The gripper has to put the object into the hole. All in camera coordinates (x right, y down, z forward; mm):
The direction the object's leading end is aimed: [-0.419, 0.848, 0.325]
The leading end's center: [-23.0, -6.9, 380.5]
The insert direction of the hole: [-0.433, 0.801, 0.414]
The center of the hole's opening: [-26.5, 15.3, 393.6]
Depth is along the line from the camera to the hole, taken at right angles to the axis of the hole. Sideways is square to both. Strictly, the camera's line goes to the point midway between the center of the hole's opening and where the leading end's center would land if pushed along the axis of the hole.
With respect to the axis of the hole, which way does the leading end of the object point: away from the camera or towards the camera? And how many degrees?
6° towards
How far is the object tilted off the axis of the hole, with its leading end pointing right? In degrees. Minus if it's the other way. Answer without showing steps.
2
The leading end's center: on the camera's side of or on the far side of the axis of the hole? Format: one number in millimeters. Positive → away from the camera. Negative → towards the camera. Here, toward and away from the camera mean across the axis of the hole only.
-2.7
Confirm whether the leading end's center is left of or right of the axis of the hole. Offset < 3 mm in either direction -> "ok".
Left
